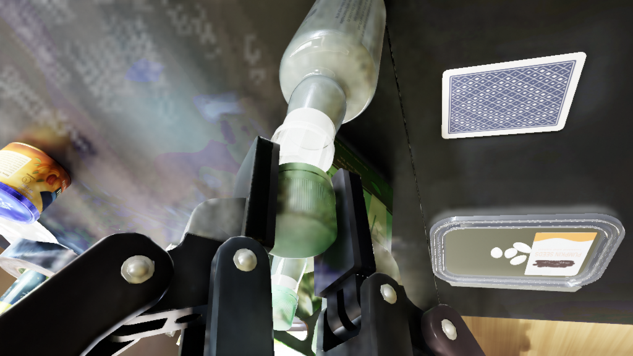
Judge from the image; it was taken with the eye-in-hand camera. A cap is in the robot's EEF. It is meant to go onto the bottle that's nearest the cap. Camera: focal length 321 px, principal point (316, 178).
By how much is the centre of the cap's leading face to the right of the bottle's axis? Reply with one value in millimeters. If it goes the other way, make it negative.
2.4
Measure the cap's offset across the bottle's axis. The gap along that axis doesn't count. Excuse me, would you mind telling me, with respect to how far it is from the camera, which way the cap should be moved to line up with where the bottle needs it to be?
Nearer the camera
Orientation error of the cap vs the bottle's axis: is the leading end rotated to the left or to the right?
Left
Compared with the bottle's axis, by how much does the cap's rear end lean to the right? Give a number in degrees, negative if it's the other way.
13
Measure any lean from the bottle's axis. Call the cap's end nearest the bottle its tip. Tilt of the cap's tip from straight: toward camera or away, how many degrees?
Away, 4°
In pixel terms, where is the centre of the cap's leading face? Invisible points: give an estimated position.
(296, 188)
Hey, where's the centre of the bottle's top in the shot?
(293, 173)
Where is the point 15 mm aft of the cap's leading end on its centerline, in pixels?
(295, 224)
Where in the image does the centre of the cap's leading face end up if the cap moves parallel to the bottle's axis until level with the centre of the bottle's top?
(299, 178)
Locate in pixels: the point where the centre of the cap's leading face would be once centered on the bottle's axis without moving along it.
(290, 184)
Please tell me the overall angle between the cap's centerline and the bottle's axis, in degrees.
13
